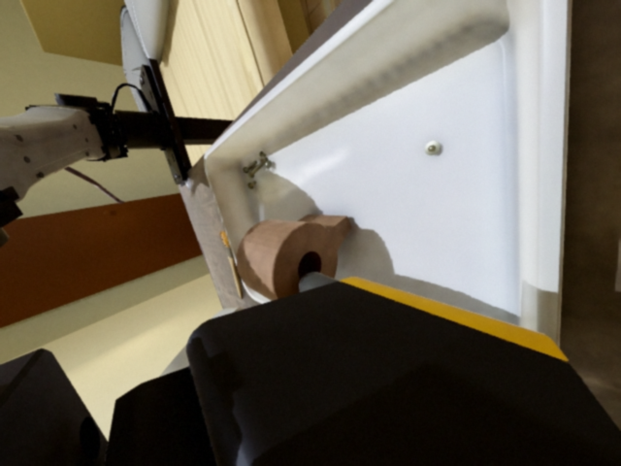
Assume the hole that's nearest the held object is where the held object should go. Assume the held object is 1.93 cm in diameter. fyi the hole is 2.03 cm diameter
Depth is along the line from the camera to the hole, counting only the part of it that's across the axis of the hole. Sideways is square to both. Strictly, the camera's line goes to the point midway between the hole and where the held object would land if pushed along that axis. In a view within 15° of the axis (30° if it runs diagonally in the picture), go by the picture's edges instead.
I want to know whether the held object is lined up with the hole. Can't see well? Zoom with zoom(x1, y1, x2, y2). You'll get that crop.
zoom(240, 220, 360, 340)
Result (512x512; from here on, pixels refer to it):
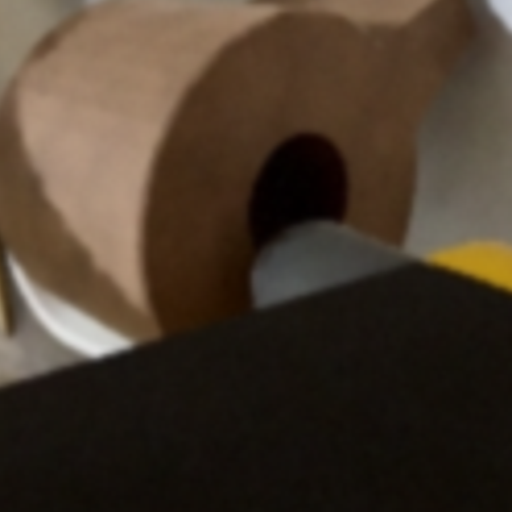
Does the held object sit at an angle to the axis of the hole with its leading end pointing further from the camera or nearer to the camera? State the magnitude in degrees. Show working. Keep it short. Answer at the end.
Leading end at (287, 268)
10 mm back along its center line: (326, 294)
If it were straight, that would be at (340, 289)
The difference has a component of 9.7 px nearer to the camera
At about 4.79 px/mm, that's 9.7 / 4.79 = 2.0 mm
Its tail end leans asin(2.0 / 10) = 12° that way, so its leading end points further from the camera
=> 12° further
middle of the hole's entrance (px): (301, 202)
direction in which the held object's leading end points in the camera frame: [-0.52, -0.12, 0.84]
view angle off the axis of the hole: 48°
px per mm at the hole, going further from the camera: 4.7
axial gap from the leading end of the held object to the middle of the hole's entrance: 1.3 mm
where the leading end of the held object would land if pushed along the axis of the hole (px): (281, 265)
